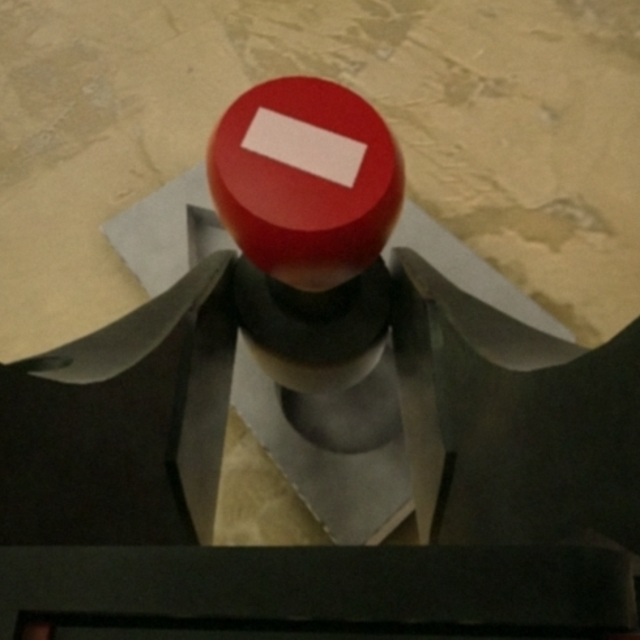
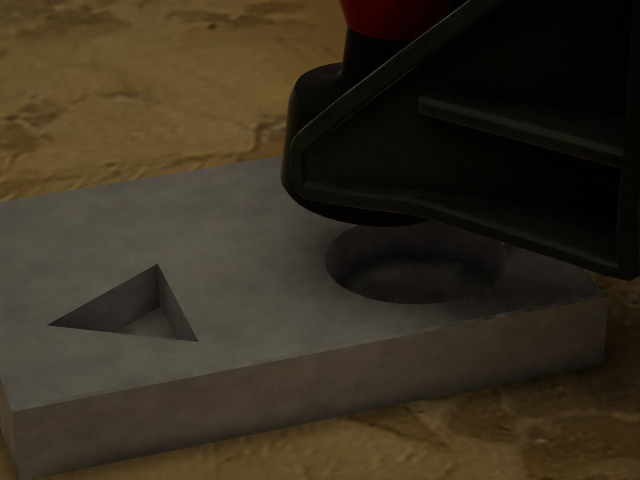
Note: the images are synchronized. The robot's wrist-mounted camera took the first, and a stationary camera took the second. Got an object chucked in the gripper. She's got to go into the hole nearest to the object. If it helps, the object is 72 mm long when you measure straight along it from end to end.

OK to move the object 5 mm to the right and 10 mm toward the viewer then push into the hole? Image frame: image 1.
Not yet. Swing the object's rear end 3° to the left and 5° away from the viewer, pivoting on its bottom. Then make that move, and slide it straight in.
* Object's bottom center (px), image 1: x=313, y=320
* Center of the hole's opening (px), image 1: x=344, y=379
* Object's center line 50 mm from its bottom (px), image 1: x=302, y=221
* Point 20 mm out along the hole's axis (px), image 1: x=338, y=349
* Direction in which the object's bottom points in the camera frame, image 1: [0.02, 0.51, 0.86]
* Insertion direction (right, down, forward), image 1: [0.09, 0.57, 0.81]
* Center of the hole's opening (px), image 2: x=416, y=258
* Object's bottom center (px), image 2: x=371, y=188
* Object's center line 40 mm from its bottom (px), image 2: x=392, y=16
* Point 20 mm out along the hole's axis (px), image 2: x=418, y=179
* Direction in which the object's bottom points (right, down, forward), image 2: [-0.10, 0.87, 0.47]
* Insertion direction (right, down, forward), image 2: [0.00, 0.86, 0.51]
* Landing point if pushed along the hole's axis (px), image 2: x=370, y=265
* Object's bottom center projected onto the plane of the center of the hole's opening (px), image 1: x=321, y=351
